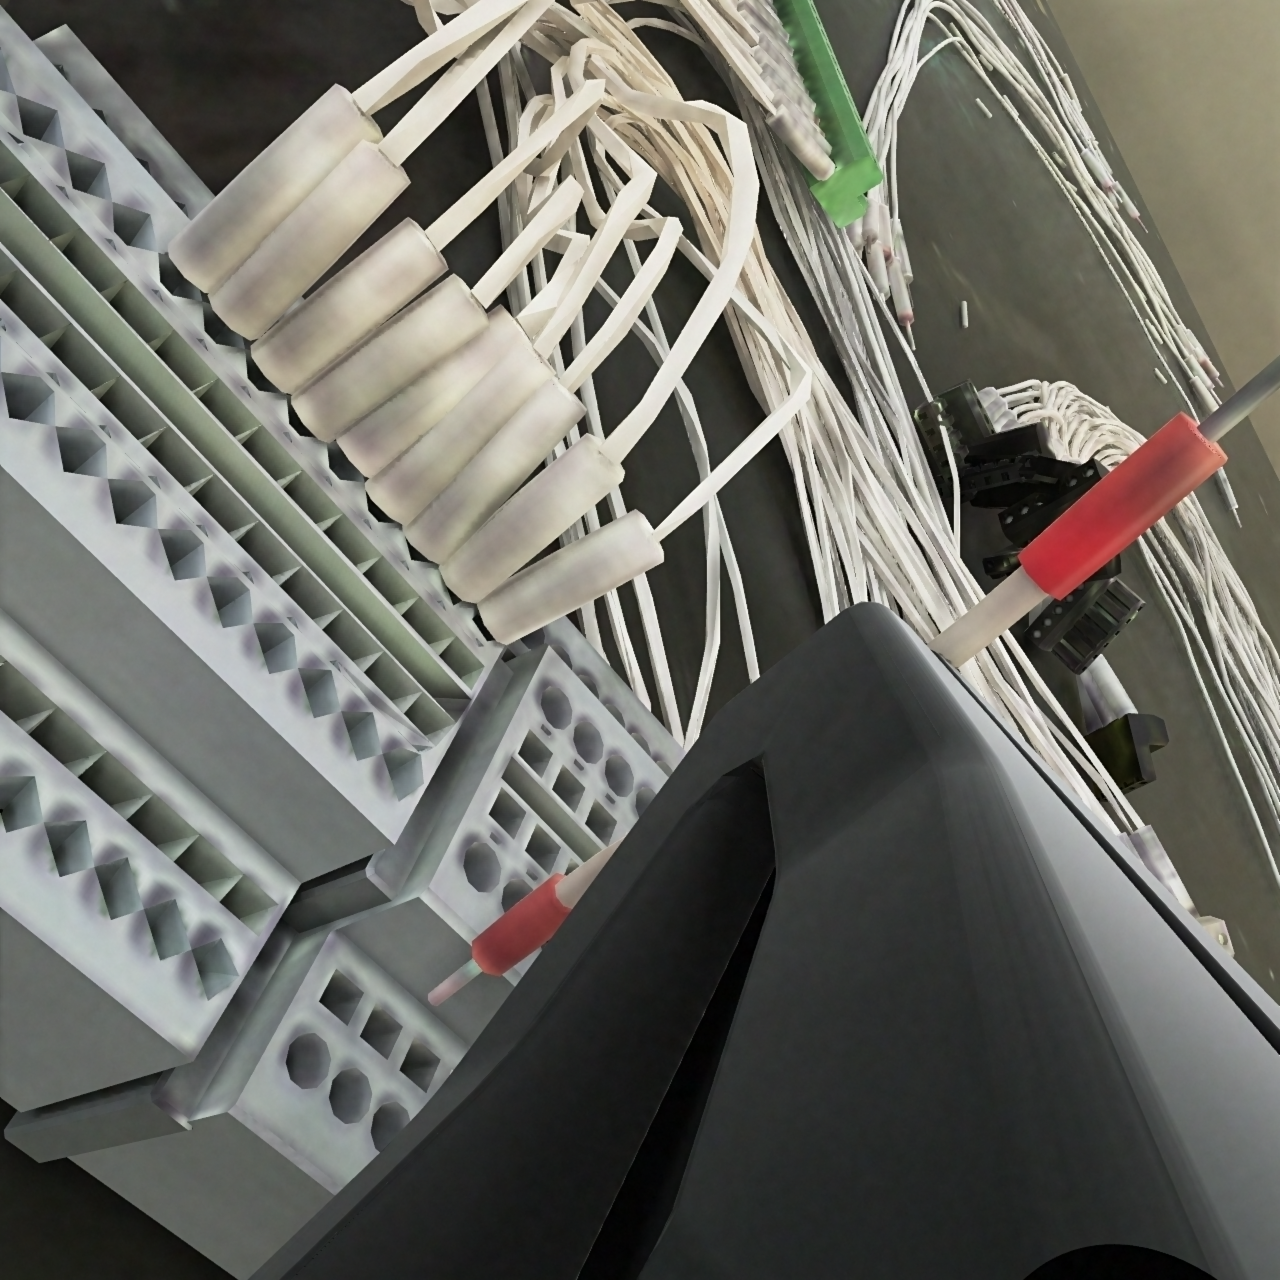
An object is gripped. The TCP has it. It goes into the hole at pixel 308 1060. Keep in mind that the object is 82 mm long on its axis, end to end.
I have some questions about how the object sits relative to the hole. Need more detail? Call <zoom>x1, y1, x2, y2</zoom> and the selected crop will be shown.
<zoom>180, 620, 810, 1250</zoom>
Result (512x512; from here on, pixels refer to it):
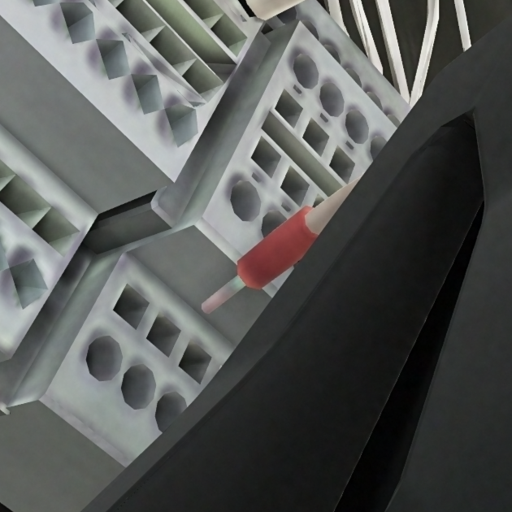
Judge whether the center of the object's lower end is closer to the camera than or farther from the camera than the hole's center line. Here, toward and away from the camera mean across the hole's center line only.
Farther
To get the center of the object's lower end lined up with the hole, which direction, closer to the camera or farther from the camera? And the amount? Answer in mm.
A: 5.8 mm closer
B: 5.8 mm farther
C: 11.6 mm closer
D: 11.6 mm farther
A
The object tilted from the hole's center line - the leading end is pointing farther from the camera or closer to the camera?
Farther
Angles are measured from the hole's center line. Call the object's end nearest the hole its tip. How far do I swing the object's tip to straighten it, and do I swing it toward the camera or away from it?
3°, toward the camera
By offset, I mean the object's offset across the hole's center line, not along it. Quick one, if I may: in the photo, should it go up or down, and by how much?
Down, 2.0 mm
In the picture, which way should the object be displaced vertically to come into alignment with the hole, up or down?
Down
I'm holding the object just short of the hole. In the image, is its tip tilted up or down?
Down
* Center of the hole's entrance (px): (104, 357)
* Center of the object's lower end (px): (205, 308)
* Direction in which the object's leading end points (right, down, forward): [-0.64, 0.56, 0.53]
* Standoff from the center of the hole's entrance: 9.9 mm
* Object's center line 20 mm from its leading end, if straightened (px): (353, 265)
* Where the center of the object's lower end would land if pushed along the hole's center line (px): (143, 326)
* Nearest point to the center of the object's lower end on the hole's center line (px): (167, 340)
